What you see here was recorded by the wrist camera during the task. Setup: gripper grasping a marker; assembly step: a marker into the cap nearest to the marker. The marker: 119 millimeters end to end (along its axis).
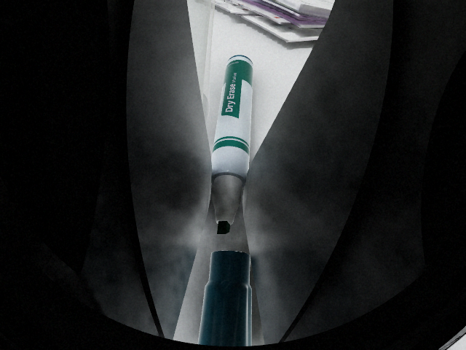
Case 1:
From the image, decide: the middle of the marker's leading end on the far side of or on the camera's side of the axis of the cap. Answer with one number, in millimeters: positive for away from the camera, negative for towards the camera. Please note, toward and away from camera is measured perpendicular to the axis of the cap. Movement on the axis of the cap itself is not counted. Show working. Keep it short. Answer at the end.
Leading end at x=222, y=235, cap at x=230, y=254
Gap along the axis ≈ 7.2 mm
Pushed straight in, it lands at x=221, y=254
Its miss has a component of 0.2 px away from the camera
Scale that way ≈ 0.56 px/mm
Offset = 0.2 / 0.56 = 0.4 mm
So: +0.4
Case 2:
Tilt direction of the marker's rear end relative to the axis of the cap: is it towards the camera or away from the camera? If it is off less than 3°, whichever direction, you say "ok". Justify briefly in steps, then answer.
Leading end at x=222, y=235
50 mm back along its center line: x=232, y=134
If it were straight, that would be at x=231, y=134
The difference has a component of 0.0 px away from the camera
At about 1.4 px/mm, that's 0.0 / 1.4 = 0.0 mm
Its rear end leans asin(0.0 / 50) = 0° that way
So: ok
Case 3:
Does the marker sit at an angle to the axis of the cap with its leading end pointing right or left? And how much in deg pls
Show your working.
Leading end at x=222, y=235
50 mm back along its center line: x=232, y=134
If it were straight, that would be at x=231, y=134
The difference has a component of 1.3 px right
At about 2.05 px/mm, that's 1.3 / 2.05 = 0.6 mm
Its rear end leans asin(0.6 / 50) = 1° that way, so its leading end points left
So: 1° left
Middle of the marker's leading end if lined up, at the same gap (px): x=232, y=235
